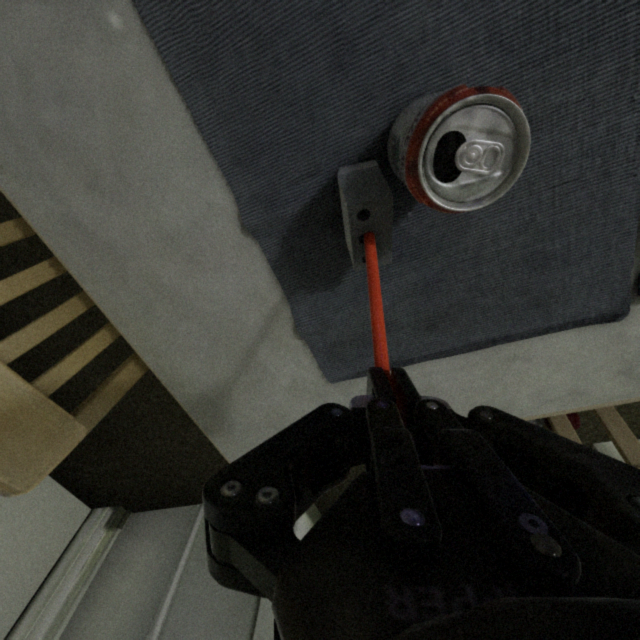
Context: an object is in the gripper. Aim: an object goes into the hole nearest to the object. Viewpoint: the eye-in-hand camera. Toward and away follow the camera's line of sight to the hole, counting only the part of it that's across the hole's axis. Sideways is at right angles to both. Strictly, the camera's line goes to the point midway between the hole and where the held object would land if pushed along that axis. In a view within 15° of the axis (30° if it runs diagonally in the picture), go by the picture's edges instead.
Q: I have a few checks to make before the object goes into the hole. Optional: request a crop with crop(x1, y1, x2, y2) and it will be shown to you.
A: crop(320, 190, 420, 290)
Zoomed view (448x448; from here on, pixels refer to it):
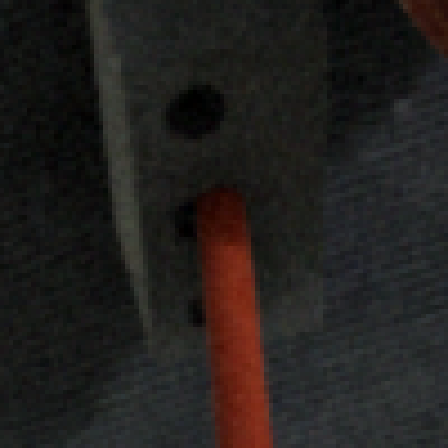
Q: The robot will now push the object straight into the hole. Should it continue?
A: No. Tilt the object's tail end 9 deg to the right, pivoting on its leading end. Move the object 3.6 mm to the left and 2.4 mm further from the camera. Then slide it straight in.
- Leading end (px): x=220, y=203
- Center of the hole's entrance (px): x=202, y=218
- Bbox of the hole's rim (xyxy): [174, 195, 230, 241]
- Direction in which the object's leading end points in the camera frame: [0.02, -0.82, 0.57]
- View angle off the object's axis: 41 deg
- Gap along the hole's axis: 0.7 mm
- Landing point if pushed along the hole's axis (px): x=219, y=200
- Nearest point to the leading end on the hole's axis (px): x=203, y=221
